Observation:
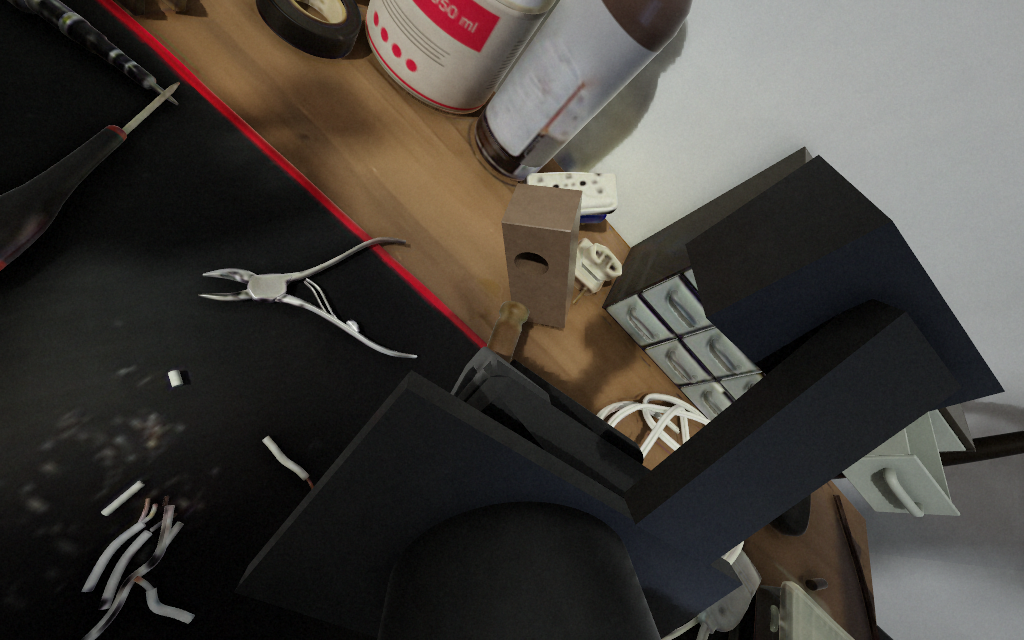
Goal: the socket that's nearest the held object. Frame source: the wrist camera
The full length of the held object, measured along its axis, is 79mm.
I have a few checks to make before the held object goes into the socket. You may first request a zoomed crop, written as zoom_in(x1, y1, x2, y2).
zoom_in(450, 240, 610, 400)
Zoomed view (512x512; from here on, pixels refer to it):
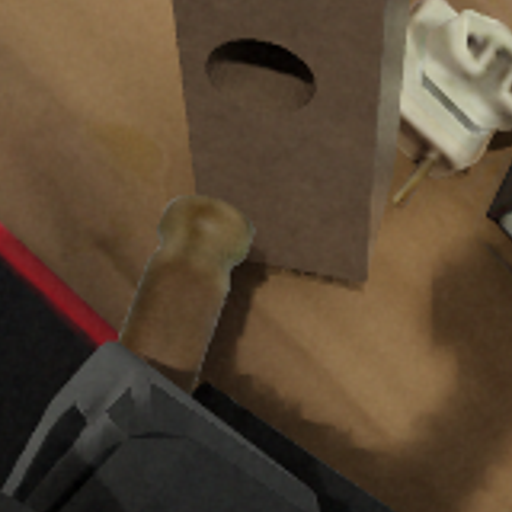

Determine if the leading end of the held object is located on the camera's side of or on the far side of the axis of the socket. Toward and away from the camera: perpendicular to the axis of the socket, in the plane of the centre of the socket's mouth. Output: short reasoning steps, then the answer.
Leading end at (211, 217), socket at (260, 77)
Gap along the axis ≈ 34.0 mm
Pushed straight in, it lands at (262, 67)
Its miss has a component of 9.8 px towards the camera
Scale that way ≈ 3.7 px/mm
Offset = 9.8 / 3.7 = 2.6 mm
So: camera's side

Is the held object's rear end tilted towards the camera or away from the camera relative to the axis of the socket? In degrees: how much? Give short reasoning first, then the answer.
If it were straight, the held object would be seen about 56° from end-on
It's seen about 55° from end-on
Its rear end leans 56 - 55 = 1° towards the camera, so its leading end points away from the camera
So: towards, 1°

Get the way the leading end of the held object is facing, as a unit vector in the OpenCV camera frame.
[0.27, -0.80, 0.54]

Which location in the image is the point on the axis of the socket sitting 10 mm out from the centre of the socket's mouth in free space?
(246, 118)

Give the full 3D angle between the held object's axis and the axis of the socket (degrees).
1°
